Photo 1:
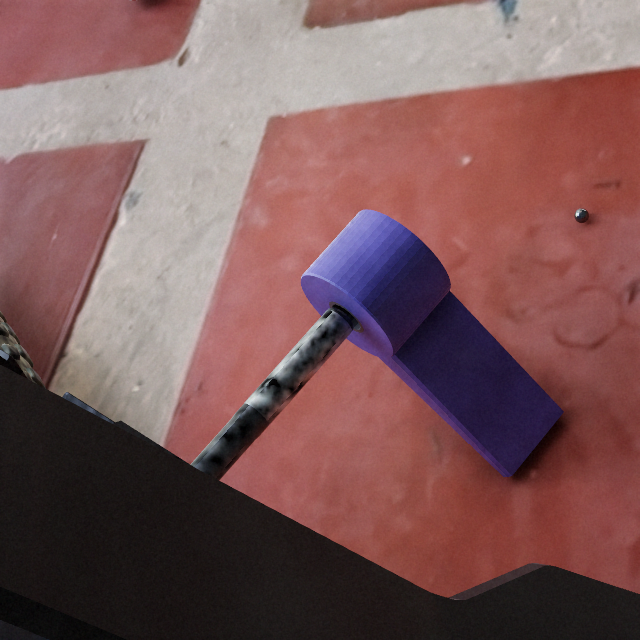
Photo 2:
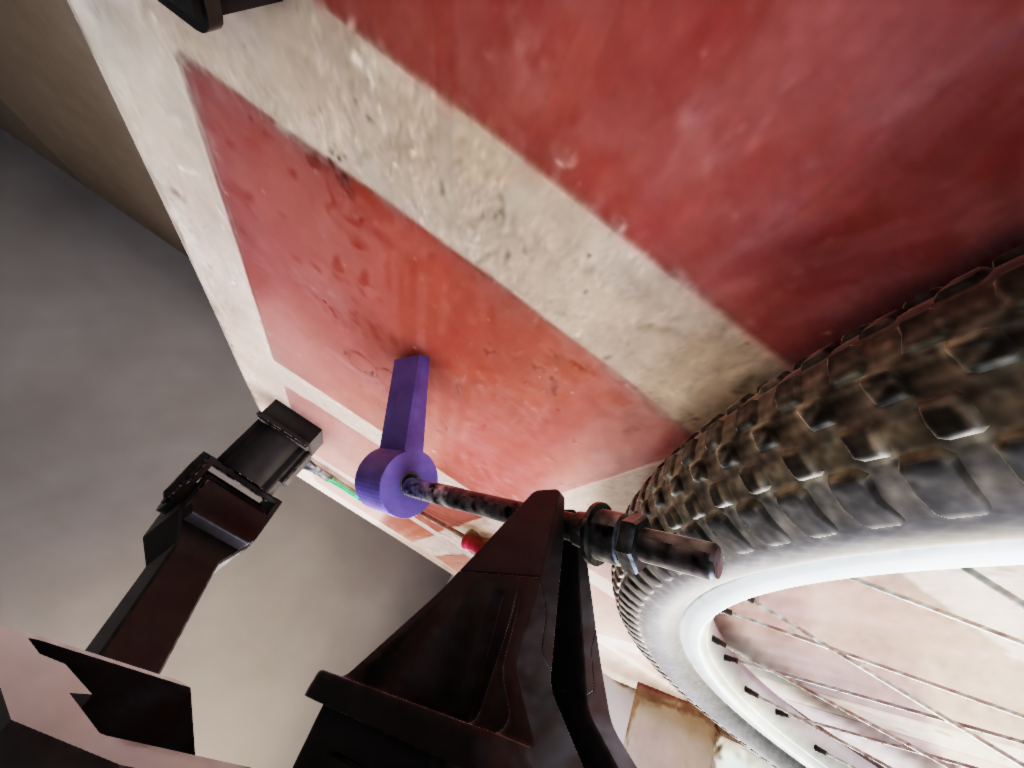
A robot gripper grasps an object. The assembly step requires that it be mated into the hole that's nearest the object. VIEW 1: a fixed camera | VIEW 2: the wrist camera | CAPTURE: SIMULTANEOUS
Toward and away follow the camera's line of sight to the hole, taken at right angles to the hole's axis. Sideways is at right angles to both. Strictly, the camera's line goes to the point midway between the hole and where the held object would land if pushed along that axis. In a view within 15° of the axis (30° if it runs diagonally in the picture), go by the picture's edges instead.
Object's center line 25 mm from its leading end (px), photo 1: (285, 381)
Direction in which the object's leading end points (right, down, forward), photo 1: [0.64, -0.71, 0.29]
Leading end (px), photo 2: (408, 486)
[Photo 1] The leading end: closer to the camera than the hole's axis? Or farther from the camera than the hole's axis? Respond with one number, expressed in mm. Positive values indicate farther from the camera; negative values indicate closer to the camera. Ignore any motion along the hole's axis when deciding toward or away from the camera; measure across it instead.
-2
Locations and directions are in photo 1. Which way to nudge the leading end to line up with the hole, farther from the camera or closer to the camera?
Farther
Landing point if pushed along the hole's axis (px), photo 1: (345, 313)
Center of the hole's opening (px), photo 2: (410, 483)
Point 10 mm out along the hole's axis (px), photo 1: (323, 342)
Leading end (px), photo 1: (343, 316)
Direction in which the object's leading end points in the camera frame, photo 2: [-0.73, 0.05, 0.69]
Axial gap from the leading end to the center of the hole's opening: 1 mm
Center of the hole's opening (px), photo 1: (346, 317)
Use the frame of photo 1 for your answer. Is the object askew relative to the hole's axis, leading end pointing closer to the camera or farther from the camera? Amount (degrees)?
1° farther
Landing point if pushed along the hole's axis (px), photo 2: (407, 486)
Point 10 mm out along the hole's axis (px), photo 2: (421, 486)
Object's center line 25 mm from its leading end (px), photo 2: (437, 493)
